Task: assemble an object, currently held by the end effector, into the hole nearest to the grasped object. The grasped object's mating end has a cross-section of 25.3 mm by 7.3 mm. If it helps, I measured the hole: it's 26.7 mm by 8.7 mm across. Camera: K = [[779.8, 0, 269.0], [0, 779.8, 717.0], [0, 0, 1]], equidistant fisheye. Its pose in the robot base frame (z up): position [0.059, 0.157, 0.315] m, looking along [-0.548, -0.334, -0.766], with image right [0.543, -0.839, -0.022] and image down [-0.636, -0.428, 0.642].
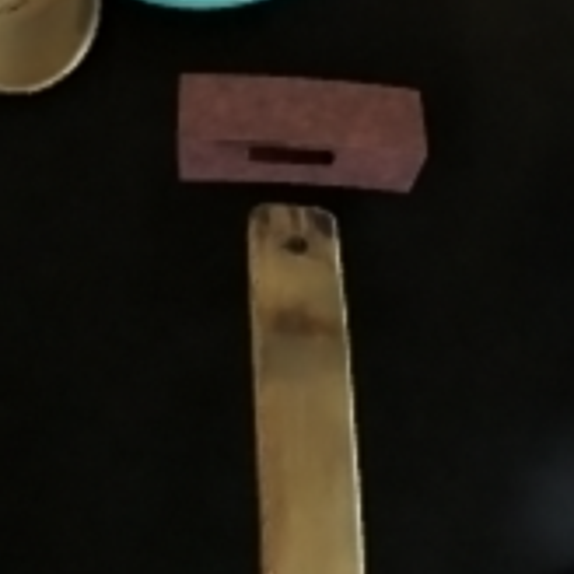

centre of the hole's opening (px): (291, 156)
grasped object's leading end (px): (292, 210)
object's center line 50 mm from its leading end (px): (299, 341)
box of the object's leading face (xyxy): [256, 201, 326, 219]
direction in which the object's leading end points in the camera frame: [-0.02, -0.99, 0.15]
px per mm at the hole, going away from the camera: 1.8
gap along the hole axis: 21 mm
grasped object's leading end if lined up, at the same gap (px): (292, 210)
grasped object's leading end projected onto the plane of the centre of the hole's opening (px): (290, 156)

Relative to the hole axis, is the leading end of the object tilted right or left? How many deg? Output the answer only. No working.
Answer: left, 1 degree

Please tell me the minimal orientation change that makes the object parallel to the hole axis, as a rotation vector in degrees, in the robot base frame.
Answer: [7, -12, -1]

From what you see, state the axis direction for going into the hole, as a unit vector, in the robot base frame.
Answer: [0.67, 0.47, -0.57]

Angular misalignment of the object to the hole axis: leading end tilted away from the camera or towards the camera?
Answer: away

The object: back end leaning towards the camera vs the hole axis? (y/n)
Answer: yes
